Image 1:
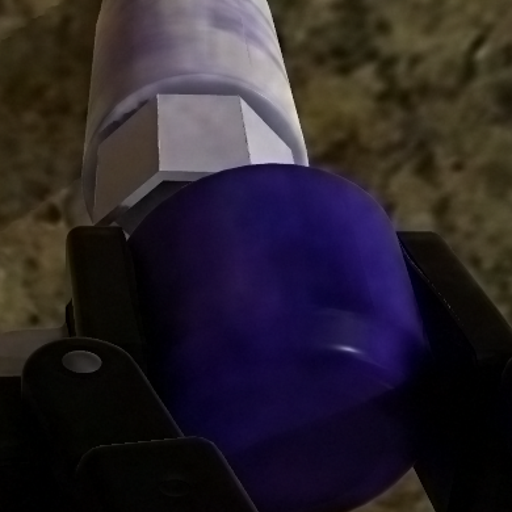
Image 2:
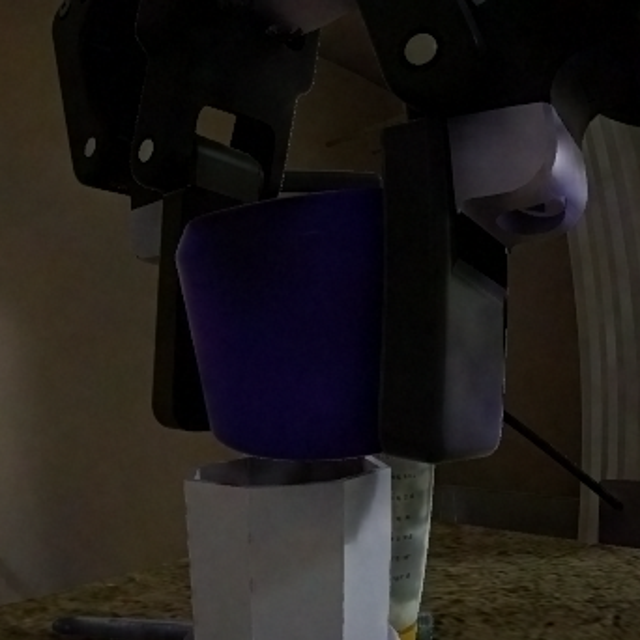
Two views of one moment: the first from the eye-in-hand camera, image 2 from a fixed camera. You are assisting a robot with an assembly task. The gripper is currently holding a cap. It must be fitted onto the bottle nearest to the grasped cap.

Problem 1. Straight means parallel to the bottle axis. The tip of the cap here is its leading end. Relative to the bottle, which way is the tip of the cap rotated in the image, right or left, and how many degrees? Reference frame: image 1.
Left, 3 degrees
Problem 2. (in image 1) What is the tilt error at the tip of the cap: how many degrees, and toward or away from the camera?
14° toward the camera
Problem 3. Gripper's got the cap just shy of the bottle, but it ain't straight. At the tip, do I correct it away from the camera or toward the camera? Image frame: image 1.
Away
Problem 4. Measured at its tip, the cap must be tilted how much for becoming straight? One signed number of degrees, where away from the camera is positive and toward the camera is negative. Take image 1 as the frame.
+14°
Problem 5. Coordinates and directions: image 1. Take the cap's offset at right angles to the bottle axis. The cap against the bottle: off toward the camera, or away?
toward the camera
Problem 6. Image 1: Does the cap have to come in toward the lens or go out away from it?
out
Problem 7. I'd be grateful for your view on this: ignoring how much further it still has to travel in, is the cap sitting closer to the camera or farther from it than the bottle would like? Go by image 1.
closer
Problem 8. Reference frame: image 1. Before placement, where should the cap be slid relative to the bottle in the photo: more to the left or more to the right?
It should be slid more to the left.
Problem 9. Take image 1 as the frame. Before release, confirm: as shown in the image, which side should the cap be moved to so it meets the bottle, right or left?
Left
